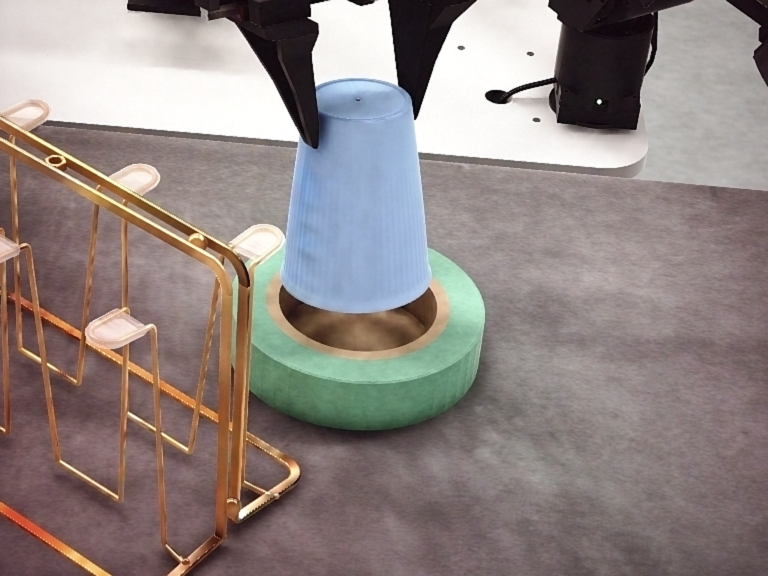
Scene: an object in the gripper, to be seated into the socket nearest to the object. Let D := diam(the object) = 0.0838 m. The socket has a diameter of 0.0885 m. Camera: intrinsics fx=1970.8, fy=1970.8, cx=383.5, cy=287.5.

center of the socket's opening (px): (358, 301)
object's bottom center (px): (355, 275)
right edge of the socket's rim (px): (437, 309)
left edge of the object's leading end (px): (280, 272)
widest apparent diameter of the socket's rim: 159 px
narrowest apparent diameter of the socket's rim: 95 px
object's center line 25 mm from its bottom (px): (356, 235)
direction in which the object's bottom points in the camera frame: [-0.02, 0.87, 0.50]
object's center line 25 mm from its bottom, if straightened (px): (359, 238)
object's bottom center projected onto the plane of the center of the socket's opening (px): (353, 298)
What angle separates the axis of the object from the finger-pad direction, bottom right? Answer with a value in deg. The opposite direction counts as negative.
-1
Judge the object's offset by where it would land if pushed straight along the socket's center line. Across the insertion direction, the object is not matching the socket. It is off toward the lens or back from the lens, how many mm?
Back from the lens, 3.0 mm.
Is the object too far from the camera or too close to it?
Too far from the camera, by 3.0 mm.
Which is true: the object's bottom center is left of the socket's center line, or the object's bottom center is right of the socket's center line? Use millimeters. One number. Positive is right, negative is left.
-2.8
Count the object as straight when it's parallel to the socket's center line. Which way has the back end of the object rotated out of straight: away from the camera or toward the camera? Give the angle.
Away from the camera, 6°
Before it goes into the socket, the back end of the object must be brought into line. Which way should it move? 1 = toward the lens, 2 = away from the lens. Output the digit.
1
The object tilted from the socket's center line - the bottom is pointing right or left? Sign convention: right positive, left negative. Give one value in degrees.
4
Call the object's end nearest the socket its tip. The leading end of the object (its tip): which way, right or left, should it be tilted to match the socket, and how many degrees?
Left, 4°
